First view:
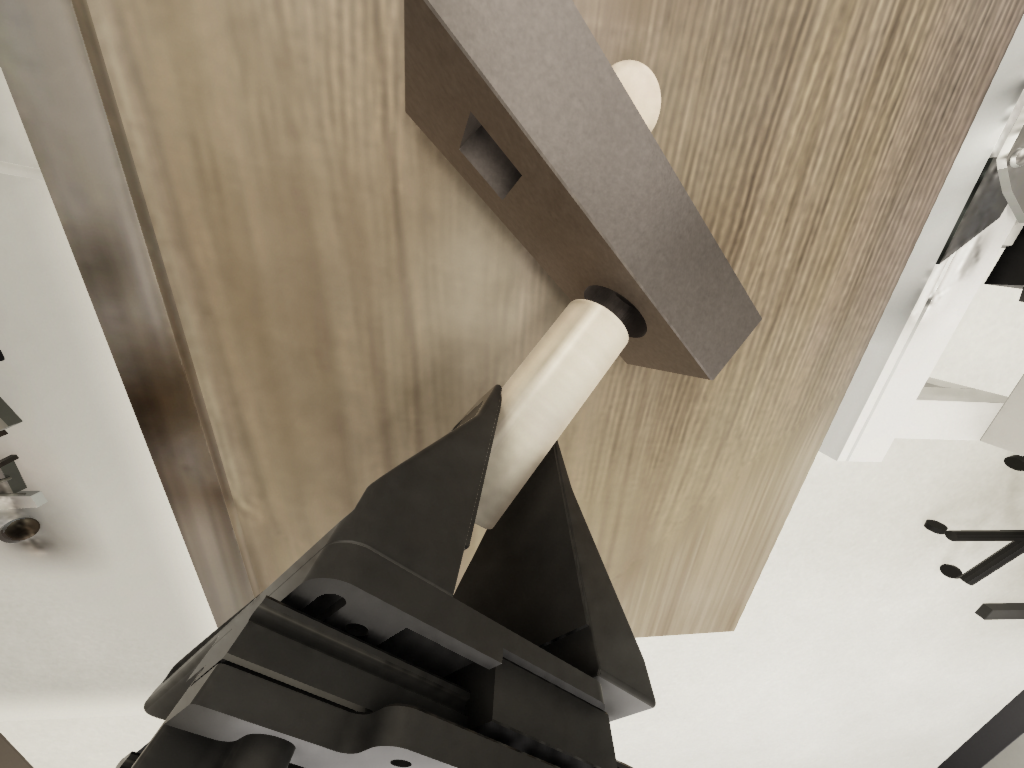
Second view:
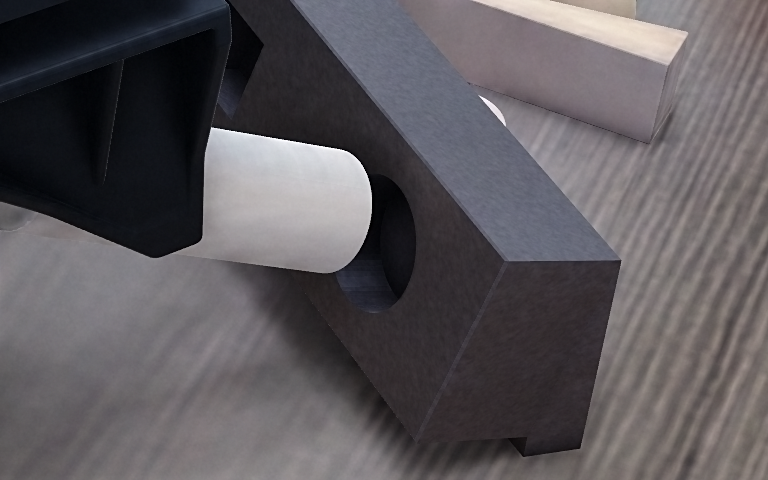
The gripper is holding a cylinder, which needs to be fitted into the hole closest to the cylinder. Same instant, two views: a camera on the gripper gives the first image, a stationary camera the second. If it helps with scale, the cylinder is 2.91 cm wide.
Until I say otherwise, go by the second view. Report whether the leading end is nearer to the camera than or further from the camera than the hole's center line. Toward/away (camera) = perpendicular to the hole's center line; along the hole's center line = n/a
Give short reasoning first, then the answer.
The second view: leading end at x=330, y=211, hole at x=372, y=243
The first view: leading end at x=597, y=324, hole at x=613, y=312
Let g be the gap along the axis, d the offset away from the second view's camera, and s the offset downward in the second view
s ≈ -7.4 mm
In the second view it looks 9.7 mm out along the axis: 0.79 g + 0.61 d = 9.7
In the first view it looks -2.2 mm across the axis (right is positive): -0.98 d + 0.19 s = -2.2
Solving: g = 11.7 mm, d = 0.8 mm
=> Further
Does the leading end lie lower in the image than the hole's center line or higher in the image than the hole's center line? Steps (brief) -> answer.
Leading end at x=330, y=211, hole at x=372, y=243
Gap along the axis ≈ 11.7 mm
Pushed straight in, it lands at x=370, y=211
Its miss has a component of 31.6 px toward the top of the picture
Scale that way ≈ 4.24 px/mm
Offset = 31.6 / 4.24 = 7.5 mm
=> Higher
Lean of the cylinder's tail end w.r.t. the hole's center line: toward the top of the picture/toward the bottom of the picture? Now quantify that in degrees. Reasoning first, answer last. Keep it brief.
Leading end at x=330, y=211
30 mm back along its center line: x=230, y=196
If it were straight, that would be at x=224, y=210
The difference has a component of 14.5 px toward the top of the picture
At about 4.42 px/mm, that's 14.5 / 4.42 = 3.3 mm
Its tail end leans asin(3.3 / 30) = 6° that way, so its leading end points toward the bottom of the picture
=> Up, 6°
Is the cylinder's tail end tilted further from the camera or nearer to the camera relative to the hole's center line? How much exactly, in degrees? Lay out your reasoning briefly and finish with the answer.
Leading end at x=330, y=211
30 mm back along its center line: x=230, y=196
If it were straight, that would be at x=224, y=210
The difference has a component of 5.1 px nearer to the camera
At about 2.51 px/mm, that's 5.1 / 2.51 = 2.0 mm
Its tail end leans asin(2.0 / 30) = 4° that way, so its leading end points further from the camera
=> Nearer, 4°
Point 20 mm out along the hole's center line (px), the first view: x=585, y=346
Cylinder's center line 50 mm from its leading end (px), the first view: x=525, y=418
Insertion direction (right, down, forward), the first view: [0.65, -0.76, 0.06]
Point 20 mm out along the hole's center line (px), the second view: x=304, y=243
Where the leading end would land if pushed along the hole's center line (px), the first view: x=614, y=303
